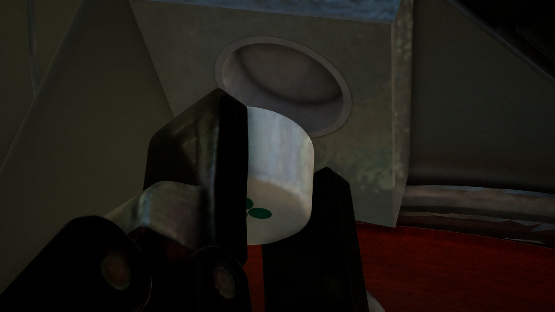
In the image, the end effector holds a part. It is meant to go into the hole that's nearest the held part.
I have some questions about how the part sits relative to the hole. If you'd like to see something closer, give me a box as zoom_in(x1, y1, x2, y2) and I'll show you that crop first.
zoom_in(150, 0, 410, 260)
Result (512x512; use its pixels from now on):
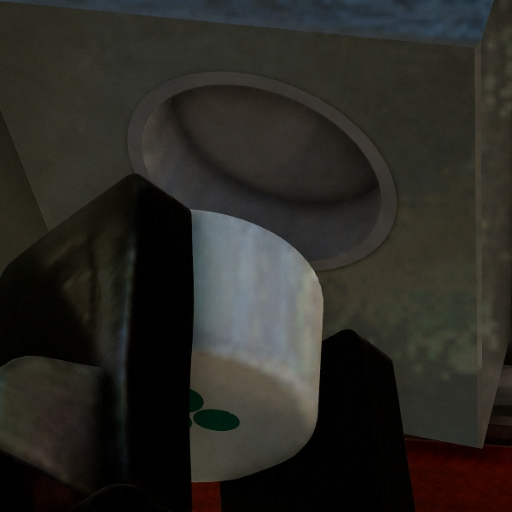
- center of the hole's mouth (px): (259, 179)
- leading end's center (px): (191, 288)
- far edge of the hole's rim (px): (229, 246)
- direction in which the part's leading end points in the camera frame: [0.06, -0.81, 0.58]
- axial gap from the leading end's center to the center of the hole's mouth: 20.4 mm
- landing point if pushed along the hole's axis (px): (246, 160)
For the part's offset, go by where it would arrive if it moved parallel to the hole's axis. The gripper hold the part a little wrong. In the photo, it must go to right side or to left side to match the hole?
Right side
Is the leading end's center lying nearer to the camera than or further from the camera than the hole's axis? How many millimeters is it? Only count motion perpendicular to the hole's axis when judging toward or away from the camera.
nearer, 2.2 mm
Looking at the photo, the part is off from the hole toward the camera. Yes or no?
Yes
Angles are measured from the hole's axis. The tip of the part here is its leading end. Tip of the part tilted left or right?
Left
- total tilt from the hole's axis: 14 degrees
